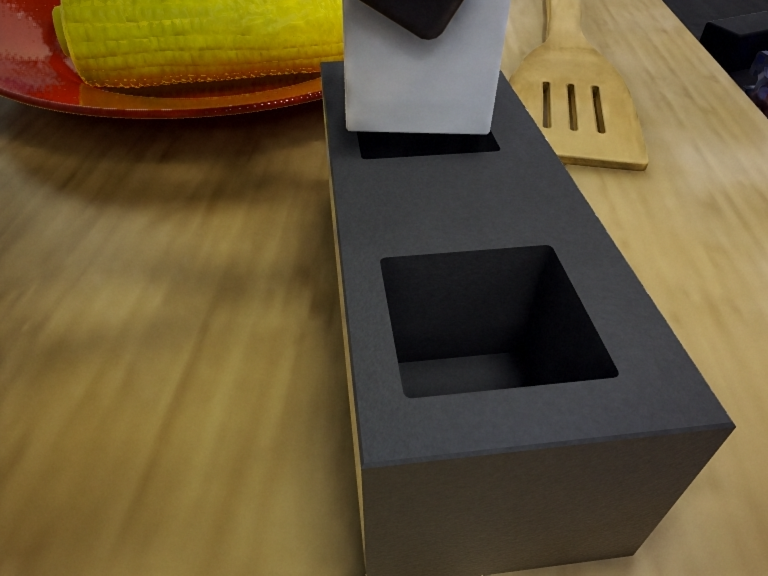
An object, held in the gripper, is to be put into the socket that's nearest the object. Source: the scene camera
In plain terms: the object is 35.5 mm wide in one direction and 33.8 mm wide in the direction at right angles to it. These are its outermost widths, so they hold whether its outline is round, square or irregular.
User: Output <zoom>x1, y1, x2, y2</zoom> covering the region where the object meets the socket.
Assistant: <zoom>280, 0, 580, 300</zoom>
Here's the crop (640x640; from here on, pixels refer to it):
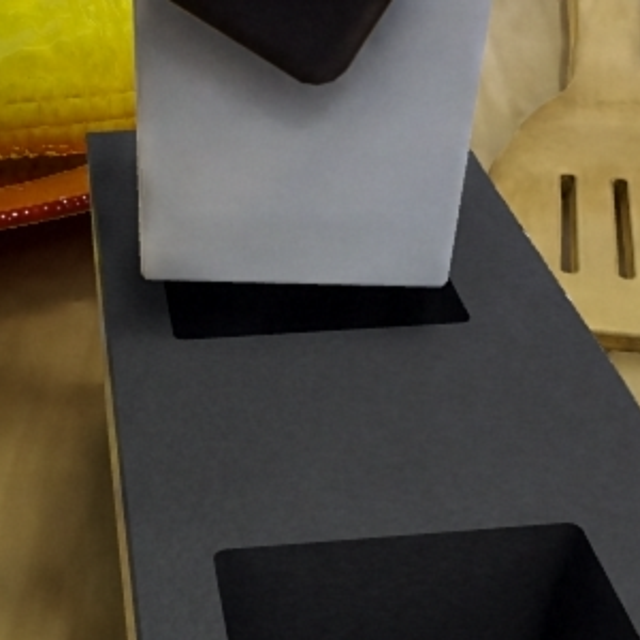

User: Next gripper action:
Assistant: Roll the object 8° anticlockwise, as seen from its upper end. Shift the object 1.5 mm to the right and 1.0 mm further from the camera. Then guide it straight in.

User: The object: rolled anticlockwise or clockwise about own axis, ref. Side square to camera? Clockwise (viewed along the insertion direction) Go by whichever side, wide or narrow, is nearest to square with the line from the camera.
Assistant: anticlockwise
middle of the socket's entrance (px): (300, 262)
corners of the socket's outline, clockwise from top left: (150, 209), (406, 196), (473, 322), (174, 340)
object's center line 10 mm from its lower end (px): (295, 140)
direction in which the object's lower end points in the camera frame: [-0.02, 0.72, 0.69]
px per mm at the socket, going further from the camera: 3.7
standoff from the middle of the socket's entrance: 6.1 mm
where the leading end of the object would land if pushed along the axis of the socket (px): (288, 265)
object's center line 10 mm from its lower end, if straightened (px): (294, 141)
